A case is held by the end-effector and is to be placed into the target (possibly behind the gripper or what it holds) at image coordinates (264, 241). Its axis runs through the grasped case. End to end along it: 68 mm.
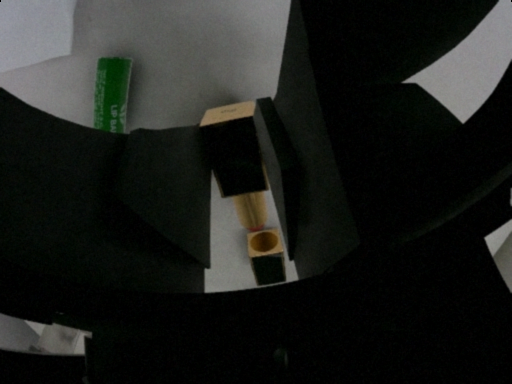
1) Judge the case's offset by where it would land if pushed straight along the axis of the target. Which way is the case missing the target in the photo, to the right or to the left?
It's missing it to the left.
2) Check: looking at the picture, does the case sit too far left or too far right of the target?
Too far left
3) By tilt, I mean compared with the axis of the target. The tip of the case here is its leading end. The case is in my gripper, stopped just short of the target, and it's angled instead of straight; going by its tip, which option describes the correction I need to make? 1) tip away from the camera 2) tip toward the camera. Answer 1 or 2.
2
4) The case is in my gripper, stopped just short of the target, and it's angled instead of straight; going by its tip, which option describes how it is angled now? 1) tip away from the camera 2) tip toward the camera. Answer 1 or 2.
1
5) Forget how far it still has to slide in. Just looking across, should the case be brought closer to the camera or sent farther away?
farther away
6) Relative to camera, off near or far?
Near
